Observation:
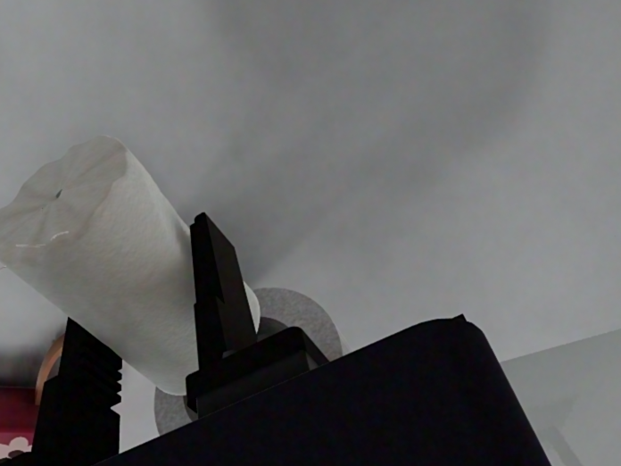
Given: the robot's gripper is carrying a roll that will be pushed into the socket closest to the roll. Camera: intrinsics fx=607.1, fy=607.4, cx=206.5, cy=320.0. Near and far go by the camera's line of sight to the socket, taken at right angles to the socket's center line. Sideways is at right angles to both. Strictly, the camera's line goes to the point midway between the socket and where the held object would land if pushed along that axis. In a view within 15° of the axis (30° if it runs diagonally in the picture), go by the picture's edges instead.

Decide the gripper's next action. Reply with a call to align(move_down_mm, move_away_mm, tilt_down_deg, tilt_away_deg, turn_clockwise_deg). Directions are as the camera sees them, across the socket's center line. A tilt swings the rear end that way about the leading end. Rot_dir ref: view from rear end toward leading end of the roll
align(0.3, 0.1, 0, -6, 0)

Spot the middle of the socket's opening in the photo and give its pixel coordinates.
(240, 374)

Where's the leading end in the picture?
(202, 336)

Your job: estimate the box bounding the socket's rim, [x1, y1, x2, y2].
[183, 316, 303, 438]

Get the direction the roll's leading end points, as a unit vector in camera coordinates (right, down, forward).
[0.55, 0.55, 0.63]

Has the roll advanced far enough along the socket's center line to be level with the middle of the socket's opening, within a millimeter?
no

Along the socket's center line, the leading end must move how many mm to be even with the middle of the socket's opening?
27 mm

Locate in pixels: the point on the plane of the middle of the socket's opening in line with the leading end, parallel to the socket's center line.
(241, 374)

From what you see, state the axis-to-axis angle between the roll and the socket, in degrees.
6.2°
